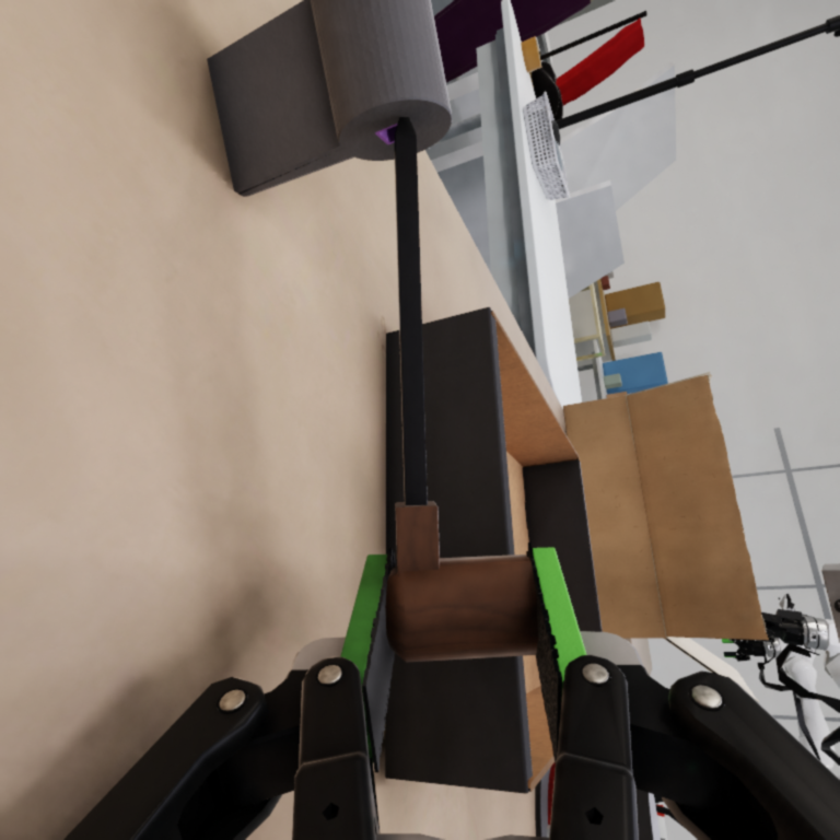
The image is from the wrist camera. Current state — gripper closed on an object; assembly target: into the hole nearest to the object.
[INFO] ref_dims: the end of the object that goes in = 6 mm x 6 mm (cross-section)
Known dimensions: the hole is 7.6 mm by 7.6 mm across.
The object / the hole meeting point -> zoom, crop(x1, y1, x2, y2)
crop(340, 60, 510, 230)
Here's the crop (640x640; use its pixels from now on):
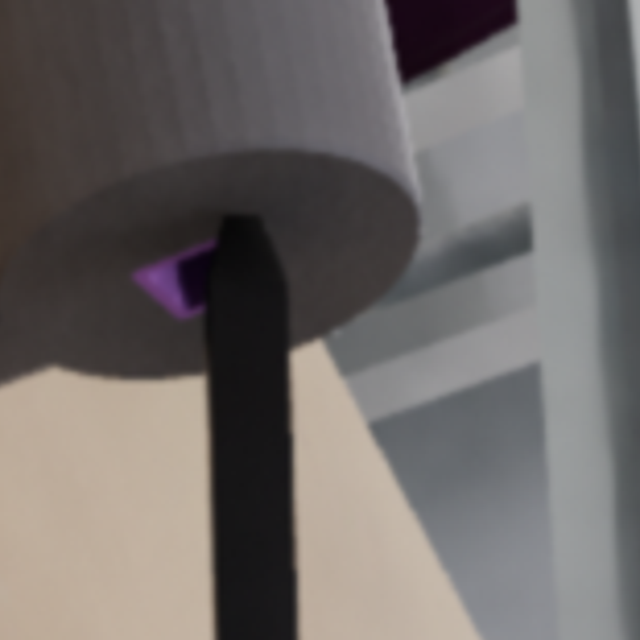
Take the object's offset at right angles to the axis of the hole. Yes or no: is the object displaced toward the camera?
Yes
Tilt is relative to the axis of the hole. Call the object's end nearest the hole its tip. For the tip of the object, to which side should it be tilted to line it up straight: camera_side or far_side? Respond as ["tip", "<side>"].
["tip", "camera_side"]
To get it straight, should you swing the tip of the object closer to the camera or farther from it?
closer
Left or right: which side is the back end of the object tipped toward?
Left
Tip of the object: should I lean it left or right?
Left.
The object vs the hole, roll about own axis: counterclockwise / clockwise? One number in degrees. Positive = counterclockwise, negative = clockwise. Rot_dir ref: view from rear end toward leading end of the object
-25
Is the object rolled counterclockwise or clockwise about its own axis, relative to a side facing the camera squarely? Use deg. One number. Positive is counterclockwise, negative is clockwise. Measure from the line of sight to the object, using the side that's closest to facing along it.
-3
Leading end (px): [242, 223]
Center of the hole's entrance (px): [209, 276]
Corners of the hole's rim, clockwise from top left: [145, 274], [234, 238], [272, 277], [186, 312]
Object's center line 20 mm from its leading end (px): [250, 492]
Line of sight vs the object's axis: 59°
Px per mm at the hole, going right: 13.0
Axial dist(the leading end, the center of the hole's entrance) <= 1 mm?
Yes
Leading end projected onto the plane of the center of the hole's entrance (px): [241, 215]
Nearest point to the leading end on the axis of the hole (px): [211, 284]
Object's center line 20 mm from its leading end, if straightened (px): [294, 496]
